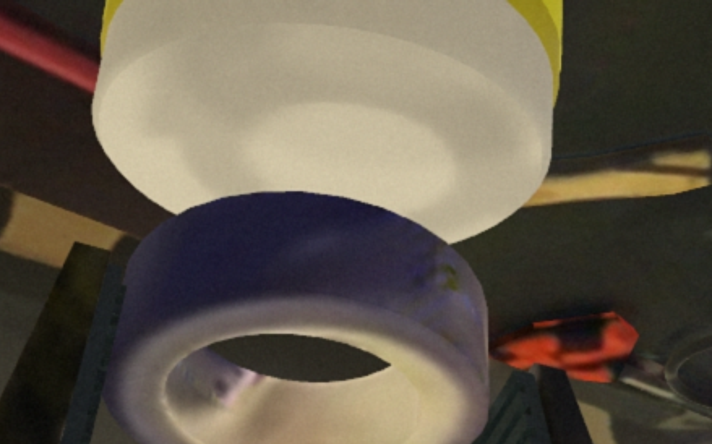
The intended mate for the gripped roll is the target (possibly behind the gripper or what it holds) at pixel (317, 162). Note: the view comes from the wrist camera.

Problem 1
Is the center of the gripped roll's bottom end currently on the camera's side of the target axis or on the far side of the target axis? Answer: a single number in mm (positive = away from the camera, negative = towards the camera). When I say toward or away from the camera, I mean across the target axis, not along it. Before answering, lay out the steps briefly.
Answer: Leading end at (302, 314), target at (317, 162)
Gap along the axis ≈ 29.7 mm
Pushed straight on, it lands at (322, 143)
Its miss has a component of 19.3 px towards the camera
Scale that way ≈ 3.13 px/mm
Offset = 19.3 / 3.13 = 6.2 mm
Final answer: -6.2
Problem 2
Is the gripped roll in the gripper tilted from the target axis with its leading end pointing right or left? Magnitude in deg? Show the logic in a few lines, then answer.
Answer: Leading end at (302, 314)
10 mm back along its center line: (297, 369)
If it were straight, that would be at (295, 376)
The difference has a component of 0.9 px right
At about 6.86 px/mm, that's 0.9 / 6.86 = 0.1 mm
Its rear end leans asin(0.1 / 10) = 1° that way, so its leading end points left
Final answer: left, 1°
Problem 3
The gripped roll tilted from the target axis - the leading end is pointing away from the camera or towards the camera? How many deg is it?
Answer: away, 15°
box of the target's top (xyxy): [92, 19, 548, 257]
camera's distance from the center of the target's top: 17.3 cm
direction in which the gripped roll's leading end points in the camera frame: [0.09, -0.80, 0.59]
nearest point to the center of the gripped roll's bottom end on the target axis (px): (297, 328)
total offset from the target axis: 6.2 mm
